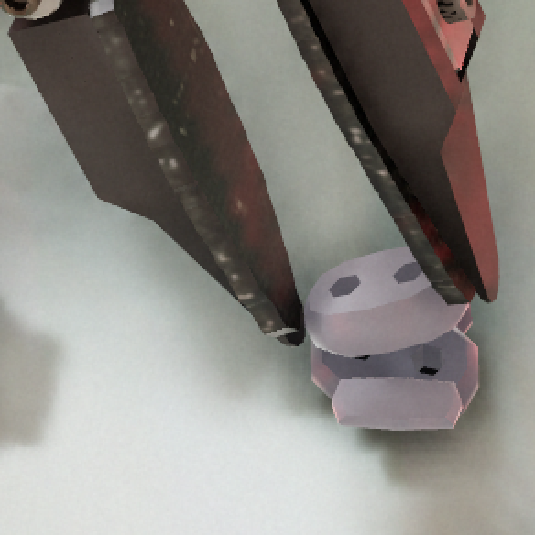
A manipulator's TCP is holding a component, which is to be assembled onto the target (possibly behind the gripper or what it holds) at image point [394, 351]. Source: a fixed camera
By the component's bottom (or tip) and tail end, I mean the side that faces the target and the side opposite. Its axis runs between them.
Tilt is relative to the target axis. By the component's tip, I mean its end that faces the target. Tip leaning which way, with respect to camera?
Toward the camera.

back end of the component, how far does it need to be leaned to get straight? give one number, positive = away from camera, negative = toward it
-30.0°

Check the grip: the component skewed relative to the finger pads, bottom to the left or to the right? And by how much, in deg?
0.0 degrees

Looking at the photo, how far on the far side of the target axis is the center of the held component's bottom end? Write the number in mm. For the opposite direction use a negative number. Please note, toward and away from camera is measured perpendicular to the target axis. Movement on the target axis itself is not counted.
0
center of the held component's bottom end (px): x=399, y=322
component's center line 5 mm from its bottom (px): x=383, y=292
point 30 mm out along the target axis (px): x=390, y=249
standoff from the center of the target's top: 8 mm
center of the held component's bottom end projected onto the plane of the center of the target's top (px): x=399, y=349
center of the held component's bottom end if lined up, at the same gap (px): x=393, y=324
